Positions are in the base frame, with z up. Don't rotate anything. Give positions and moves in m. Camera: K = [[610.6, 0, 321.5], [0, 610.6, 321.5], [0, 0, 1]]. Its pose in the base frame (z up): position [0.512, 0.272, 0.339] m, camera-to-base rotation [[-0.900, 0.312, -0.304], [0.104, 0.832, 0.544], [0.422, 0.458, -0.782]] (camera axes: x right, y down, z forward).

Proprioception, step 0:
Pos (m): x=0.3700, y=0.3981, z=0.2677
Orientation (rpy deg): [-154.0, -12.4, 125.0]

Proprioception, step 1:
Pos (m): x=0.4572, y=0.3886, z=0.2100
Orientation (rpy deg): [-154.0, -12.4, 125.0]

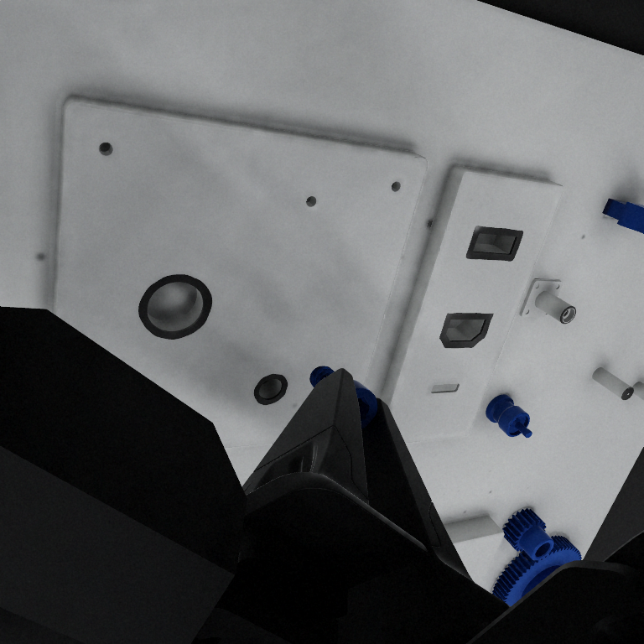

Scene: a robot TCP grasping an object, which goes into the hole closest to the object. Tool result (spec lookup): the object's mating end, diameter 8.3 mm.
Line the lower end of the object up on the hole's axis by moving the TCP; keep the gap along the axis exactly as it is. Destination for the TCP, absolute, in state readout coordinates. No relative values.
x=0.4700, y=0.4009, z=0.2100
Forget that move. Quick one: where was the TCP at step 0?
x=0.3700, y=0.3981, z=0.2677
